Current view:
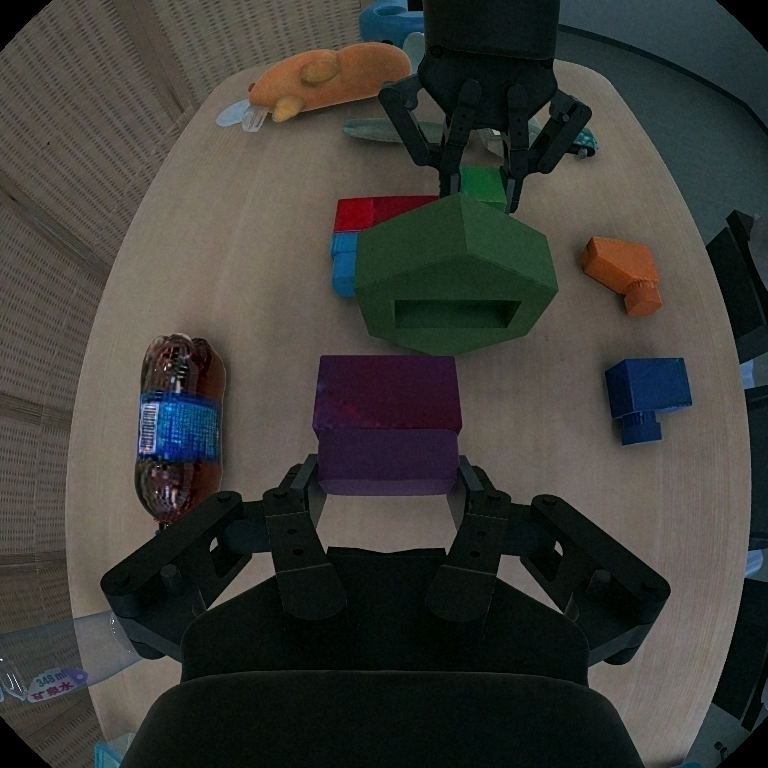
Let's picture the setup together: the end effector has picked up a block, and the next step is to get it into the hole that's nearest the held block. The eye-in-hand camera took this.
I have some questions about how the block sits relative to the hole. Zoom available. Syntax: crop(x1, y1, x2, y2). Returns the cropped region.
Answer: crop(100, 160, 550, 610)
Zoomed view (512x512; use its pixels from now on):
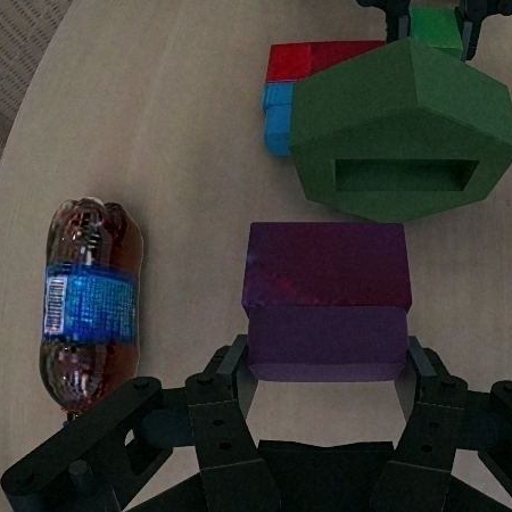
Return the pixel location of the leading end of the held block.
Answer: [327, 241]
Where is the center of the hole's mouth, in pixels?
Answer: [403, 176]
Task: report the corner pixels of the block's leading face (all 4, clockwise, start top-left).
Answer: [250, 221], [403, 221], [392, 260], [261, 260]
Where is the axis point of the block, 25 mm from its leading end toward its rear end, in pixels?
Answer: [327, 294]
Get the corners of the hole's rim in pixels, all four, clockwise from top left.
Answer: [330, 159], [480, 160], [462, 191], [335, 191]
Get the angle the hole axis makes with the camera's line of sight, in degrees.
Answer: 64
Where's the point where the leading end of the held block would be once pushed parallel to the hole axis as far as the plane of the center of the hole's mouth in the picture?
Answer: [327, 176]
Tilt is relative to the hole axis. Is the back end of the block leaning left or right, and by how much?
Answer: Right, 3°
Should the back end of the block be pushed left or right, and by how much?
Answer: Left, 3°
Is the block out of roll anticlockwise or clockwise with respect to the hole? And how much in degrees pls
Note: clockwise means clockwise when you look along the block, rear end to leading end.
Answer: 5° clockwise
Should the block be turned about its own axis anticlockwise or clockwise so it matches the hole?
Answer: anticlockwise
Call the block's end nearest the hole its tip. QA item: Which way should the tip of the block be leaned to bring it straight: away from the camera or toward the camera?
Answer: The tip should be leaned 16° toward the camera.
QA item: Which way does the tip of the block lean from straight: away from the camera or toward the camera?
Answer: The tip leans 16° away from the camera.
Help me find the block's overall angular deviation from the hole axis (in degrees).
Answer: 16
